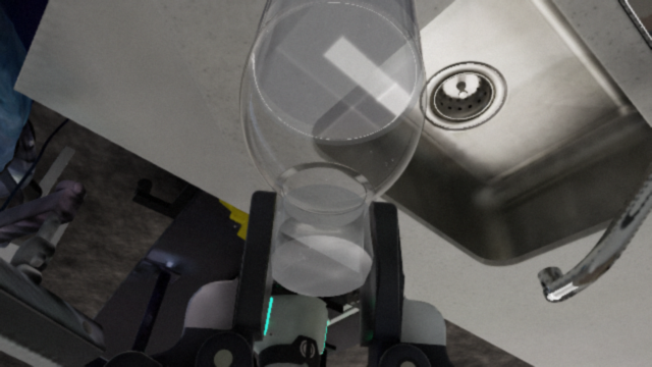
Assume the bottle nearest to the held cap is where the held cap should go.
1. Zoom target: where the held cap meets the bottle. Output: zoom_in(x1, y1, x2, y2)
zoom_in(220, 130, 400, 310)
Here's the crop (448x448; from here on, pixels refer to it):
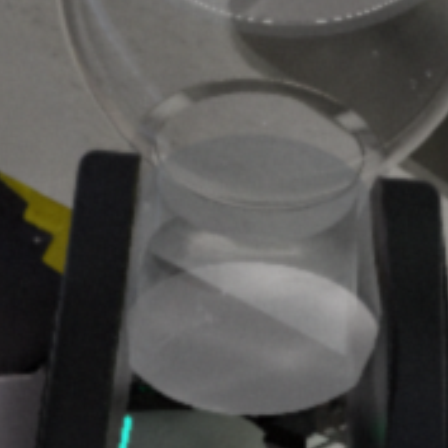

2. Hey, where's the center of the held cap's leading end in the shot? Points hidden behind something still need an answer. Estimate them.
[253, 222]

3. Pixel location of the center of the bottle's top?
[256, 181]

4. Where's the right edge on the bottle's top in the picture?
[388, 194]

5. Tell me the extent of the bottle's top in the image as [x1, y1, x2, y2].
[125, 90, 388, 258]

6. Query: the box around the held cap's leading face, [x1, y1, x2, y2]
[132, 133, 376, 298]

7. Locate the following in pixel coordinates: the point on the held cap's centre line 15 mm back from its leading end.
[250, 324]

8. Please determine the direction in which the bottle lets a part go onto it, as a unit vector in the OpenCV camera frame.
[0.07, -0.74, 0.67]

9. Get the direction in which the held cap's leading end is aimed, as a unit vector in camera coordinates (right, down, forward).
[0.01, -0.69, 0.72]

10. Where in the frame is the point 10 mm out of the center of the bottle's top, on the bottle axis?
[250, 246]

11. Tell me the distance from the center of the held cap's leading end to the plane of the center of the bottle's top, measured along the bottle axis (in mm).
6.9 mm

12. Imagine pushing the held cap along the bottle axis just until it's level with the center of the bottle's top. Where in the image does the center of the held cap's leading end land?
[257, 178]

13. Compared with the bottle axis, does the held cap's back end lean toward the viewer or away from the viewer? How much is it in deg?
toward, 5°

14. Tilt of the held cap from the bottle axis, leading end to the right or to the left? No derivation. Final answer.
left
